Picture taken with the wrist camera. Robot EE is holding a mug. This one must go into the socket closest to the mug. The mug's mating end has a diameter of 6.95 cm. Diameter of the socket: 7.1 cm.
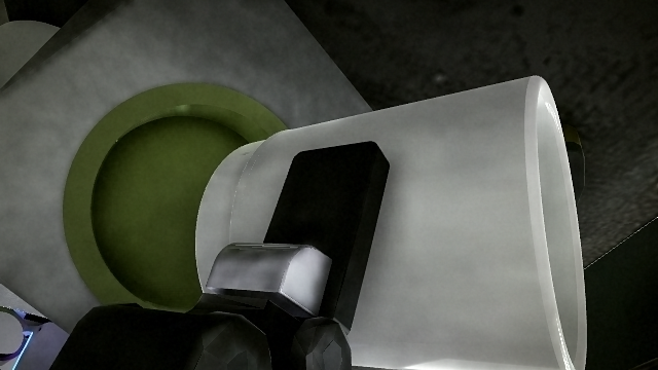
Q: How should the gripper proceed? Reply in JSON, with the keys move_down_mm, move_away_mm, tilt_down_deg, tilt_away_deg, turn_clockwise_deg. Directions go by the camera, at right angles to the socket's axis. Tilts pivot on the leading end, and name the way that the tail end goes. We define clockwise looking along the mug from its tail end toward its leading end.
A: {"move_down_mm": -12.6, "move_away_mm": -15.6, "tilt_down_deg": 3, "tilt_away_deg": -27, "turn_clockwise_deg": 0}

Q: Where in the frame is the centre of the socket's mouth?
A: (207, 207)

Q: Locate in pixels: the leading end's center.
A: (270, 244)

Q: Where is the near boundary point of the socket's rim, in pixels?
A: (90, 208)

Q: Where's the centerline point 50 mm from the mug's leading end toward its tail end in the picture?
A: (415, 234)

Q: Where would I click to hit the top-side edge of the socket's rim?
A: (206, 104)

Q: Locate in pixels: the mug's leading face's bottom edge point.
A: (276, 349)

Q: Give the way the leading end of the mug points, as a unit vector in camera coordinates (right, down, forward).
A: [-0.85, 0.12, 0.52]

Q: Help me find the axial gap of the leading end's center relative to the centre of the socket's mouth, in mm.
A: 17 mm

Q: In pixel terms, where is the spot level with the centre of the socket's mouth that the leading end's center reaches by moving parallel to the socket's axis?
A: (251, 243)
